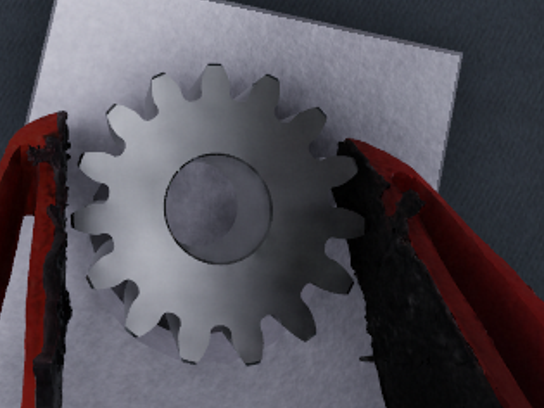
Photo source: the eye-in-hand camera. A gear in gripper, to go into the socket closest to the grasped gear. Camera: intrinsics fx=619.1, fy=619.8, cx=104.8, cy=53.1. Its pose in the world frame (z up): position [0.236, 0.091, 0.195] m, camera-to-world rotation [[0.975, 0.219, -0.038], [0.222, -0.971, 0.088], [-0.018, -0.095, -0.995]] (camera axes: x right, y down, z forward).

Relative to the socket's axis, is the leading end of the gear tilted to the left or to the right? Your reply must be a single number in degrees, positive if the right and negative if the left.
0
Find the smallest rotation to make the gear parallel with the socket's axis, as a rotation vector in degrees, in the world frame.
[7, 2, 0]
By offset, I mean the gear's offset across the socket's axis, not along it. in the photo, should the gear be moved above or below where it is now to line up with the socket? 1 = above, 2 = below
2
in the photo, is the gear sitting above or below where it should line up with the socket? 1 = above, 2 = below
1
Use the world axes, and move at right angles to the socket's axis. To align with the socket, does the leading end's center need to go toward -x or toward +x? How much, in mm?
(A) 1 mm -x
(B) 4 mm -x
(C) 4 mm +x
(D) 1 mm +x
C
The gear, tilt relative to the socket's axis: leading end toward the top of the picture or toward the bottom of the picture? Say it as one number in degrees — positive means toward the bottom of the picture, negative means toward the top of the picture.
+7
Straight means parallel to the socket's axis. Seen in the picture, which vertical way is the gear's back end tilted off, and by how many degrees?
Up, 7°
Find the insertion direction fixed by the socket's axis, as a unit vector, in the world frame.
[0.00, 0.00, -1.00]
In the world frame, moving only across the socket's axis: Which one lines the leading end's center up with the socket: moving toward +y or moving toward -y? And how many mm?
-y, 7 mm
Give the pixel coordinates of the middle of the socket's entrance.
[204, 239]
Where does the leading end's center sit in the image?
[196, 203]
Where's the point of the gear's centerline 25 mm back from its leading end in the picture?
[217, 207]
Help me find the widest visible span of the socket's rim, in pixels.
242 px
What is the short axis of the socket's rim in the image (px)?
234 px
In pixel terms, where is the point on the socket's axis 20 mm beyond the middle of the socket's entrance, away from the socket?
[222, 265]
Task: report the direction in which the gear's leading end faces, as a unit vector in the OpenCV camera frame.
[0.02, 0.21, 0.98]
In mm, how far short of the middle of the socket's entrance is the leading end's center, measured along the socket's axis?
Hard to tell when looking along the axis: roughly 0 to 10 mm. A side view would settle it.
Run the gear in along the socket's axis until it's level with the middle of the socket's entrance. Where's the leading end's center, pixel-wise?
[192, 199]
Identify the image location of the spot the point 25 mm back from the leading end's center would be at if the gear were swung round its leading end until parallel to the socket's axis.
[218, 229]
